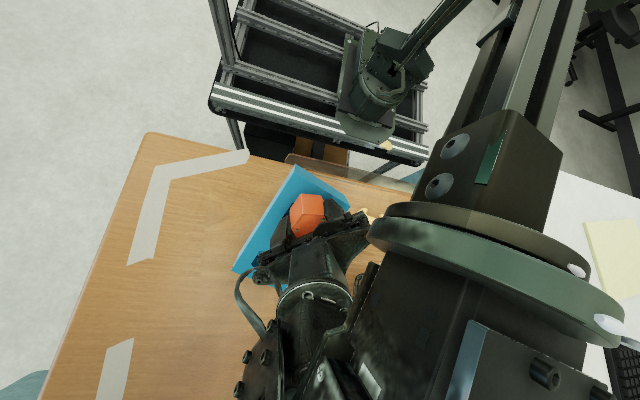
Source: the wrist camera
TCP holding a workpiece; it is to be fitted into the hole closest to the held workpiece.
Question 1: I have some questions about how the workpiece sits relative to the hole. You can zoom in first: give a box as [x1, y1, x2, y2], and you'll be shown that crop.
[240, 150, 340, 250]
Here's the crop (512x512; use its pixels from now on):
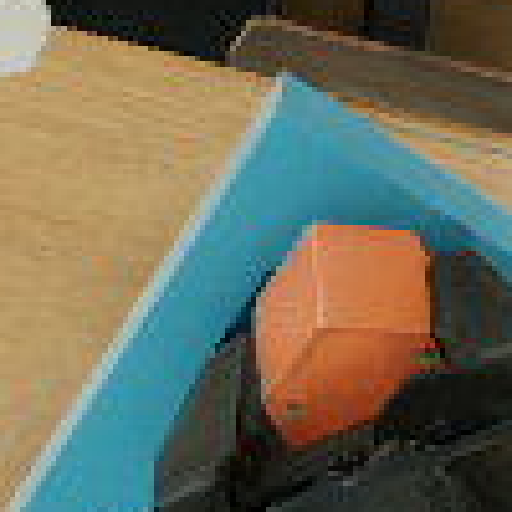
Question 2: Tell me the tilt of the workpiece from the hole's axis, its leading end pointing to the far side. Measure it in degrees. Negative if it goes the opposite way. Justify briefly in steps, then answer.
If it were straight, the workpiece would be seen about 26° from end-on
It's seen about 32° from end-on
Its rear end leans 32 - 26 = 6° to the far side, so its leading end points to the near side
Answer: -6
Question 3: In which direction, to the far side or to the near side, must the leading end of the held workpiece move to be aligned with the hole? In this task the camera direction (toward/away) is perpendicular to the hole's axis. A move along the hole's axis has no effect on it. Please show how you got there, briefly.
Leading end at (356, 303), hole at (317, 355)
Gap along the axis ≈ 4.8 mm
Pushed straight in, it lands at (355, 294)
Its miss has a component of 59.4 px to the near side
Scale that way ≈ 3.89 px/mm
Offset = 59.4 / 3.89 = 15.3 mm
Answer: far side
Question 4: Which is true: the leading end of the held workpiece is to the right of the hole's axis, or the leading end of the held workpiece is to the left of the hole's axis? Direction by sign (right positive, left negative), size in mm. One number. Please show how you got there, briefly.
Leading end at (356, 303), hole at (317, 355)
Gap along the axis ≈ 4.8 mm
Pushed straight in, it lands at (355, 294)
Its miss has a component of 40.6 px right
Scale that way ≈ 4.39 px/mm
Offset = 40.6 / 4.39 = 9.2 mm
Answer: 9.2
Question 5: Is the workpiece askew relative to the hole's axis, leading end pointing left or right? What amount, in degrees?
left, 3°
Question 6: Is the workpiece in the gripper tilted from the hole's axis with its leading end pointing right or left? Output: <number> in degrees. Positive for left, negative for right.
3
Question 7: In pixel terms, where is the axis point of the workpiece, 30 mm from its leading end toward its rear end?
(369, 385)
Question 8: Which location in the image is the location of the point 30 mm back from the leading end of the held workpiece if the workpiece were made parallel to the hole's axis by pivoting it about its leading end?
(361, 372)
